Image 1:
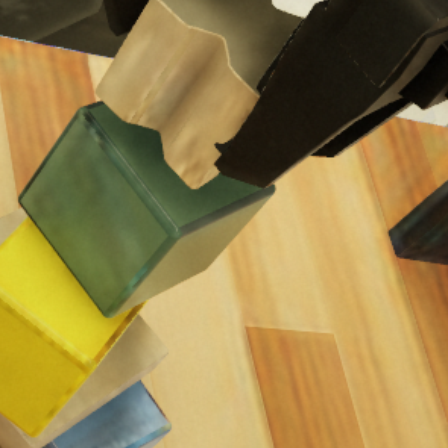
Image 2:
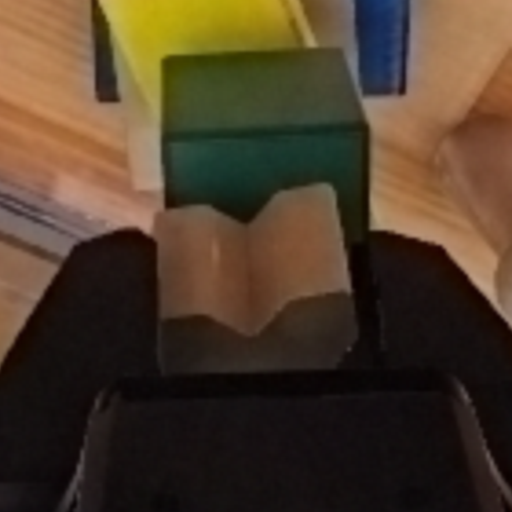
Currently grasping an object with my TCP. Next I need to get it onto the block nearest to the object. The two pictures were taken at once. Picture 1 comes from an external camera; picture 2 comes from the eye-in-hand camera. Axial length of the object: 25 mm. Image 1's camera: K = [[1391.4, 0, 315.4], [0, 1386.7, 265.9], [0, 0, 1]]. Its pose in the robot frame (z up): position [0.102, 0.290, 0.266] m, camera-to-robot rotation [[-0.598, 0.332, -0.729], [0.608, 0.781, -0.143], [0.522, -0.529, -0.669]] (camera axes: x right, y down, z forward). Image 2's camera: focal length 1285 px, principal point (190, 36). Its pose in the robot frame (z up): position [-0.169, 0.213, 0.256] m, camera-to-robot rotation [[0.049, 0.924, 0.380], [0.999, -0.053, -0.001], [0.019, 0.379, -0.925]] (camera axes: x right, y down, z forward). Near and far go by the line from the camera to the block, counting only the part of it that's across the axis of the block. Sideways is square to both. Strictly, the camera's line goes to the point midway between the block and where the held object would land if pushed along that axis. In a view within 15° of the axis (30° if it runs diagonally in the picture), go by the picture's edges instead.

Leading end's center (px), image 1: (184, 115)
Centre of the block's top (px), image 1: (182, 148)
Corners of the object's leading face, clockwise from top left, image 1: (91, 91), (176, 43), (271, 137), (193, 193)
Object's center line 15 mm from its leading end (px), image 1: (222, 60)
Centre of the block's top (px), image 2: (268, 222)
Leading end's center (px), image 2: (257, 272)
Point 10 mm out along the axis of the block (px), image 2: (274, 260)
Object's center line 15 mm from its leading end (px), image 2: (261, 339)
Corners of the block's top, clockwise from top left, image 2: (159, 136), (373, 125), (372, 302), (170, 313)
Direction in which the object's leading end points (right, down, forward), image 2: [0.01, -0.40, 0.92]
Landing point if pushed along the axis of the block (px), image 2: (253, 241)
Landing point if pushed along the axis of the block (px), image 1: (164, 142)
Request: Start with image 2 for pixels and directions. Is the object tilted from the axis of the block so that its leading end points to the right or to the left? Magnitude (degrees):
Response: 2 deg right
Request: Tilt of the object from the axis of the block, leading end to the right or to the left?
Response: Right
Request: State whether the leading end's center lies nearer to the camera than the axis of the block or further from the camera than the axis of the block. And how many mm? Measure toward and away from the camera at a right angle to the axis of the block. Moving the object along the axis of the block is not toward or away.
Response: 2.8 mm further
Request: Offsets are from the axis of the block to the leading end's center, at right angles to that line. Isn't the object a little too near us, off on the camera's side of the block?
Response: No
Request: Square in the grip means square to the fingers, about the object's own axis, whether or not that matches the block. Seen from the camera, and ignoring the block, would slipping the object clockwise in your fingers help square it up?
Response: Yes
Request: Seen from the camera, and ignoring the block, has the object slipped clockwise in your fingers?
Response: No
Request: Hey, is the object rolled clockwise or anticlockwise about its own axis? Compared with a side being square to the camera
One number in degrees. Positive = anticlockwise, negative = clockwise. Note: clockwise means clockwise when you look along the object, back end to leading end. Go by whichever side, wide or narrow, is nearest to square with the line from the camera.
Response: 7
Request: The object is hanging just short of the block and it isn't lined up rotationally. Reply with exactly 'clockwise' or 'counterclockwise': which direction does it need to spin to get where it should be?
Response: clockwise
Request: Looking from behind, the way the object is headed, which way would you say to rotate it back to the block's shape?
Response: Clockwise.
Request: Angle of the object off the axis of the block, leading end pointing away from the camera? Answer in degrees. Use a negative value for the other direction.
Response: -1
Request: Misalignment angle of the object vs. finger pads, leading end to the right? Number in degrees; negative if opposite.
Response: 0
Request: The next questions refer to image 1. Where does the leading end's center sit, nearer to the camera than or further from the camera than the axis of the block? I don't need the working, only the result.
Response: Nearer
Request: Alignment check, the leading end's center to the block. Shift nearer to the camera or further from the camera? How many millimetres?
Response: 2.0 mm further
